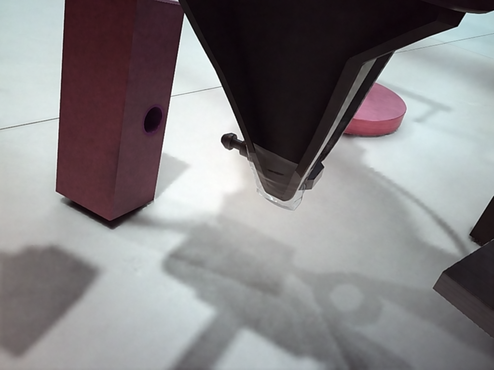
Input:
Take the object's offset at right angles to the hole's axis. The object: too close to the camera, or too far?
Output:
Too far
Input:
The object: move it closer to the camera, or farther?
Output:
Closer
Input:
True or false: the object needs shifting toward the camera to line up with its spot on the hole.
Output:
True
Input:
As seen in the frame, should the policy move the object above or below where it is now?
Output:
Below
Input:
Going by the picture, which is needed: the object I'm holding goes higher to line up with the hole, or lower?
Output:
lower
